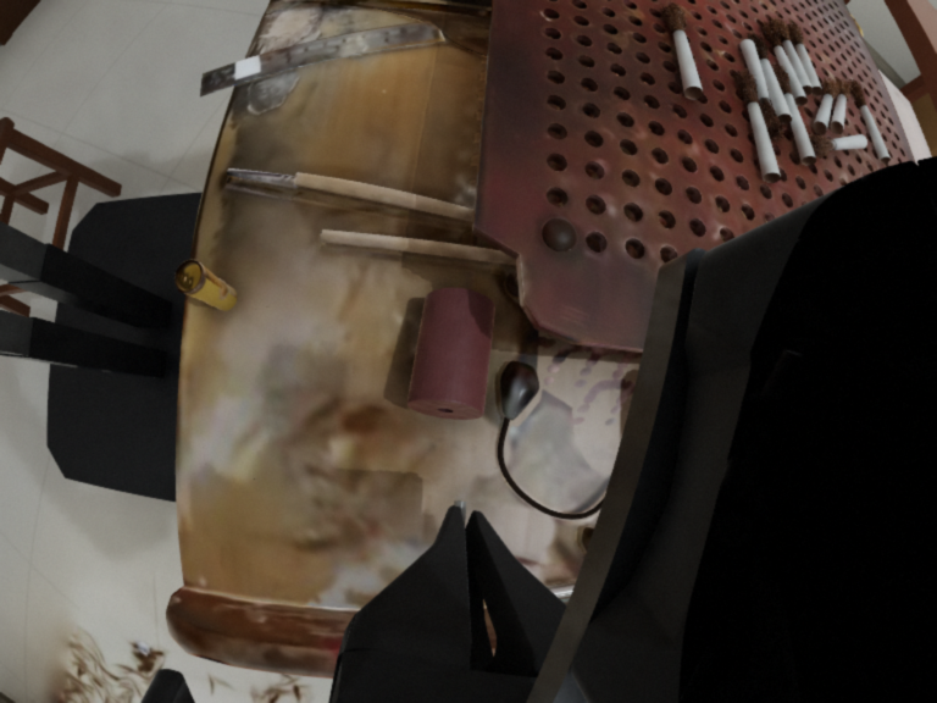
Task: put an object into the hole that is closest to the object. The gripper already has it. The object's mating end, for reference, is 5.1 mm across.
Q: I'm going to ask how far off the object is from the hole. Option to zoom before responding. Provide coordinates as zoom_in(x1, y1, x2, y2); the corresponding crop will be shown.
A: zoom_in(380, 350, 560, 530)
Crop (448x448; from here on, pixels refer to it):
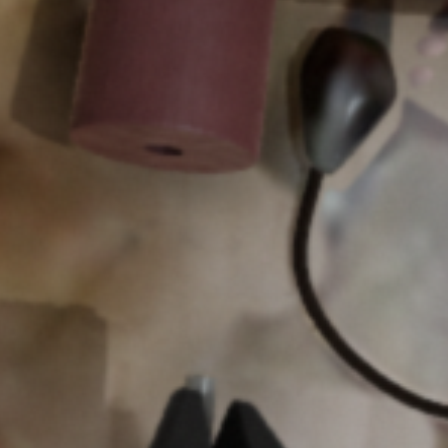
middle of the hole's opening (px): [163, 150]
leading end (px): [201, 376]
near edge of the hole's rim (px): [163, 145]
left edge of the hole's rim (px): [142, 147]
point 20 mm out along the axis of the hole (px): [144, 286]
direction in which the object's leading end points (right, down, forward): [0.09, -0.95, 0.31]
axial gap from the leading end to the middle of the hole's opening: 31.9 mm
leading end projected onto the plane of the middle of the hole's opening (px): [229, 146]
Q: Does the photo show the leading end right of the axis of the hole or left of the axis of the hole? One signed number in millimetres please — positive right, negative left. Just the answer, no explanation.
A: 9.2
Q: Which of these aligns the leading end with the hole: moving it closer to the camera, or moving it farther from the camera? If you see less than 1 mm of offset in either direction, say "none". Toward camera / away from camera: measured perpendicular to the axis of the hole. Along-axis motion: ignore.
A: farther
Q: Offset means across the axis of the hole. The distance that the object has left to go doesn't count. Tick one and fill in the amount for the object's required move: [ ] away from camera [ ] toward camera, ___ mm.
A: Away from camera, 7.8 mm
